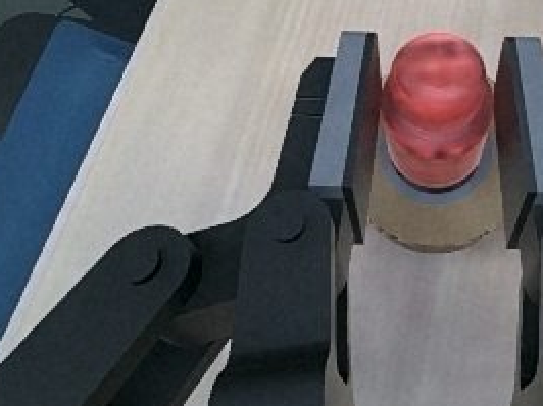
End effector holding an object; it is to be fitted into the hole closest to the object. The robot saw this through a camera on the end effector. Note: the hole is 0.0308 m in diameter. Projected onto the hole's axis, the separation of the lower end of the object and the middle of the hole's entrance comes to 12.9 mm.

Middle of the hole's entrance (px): x=435, y=147
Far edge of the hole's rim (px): x=436, y=104
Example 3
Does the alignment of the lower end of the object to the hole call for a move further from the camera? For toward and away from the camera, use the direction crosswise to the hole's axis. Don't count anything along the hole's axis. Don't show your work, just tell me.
Yes
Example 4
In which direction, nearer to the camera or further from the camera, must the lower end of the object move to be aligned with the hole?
Further
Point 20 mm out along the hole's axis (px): x=436, y=129
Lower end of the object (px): x=435, y=141
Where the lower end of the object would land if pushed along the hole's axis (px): x=435, y=152
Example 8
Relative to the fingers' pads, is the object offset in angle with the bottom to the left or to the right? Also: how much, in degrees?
Right, 1°
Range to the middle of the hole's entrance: 16.1 cm
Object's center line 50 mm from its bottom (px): x=438, y=72
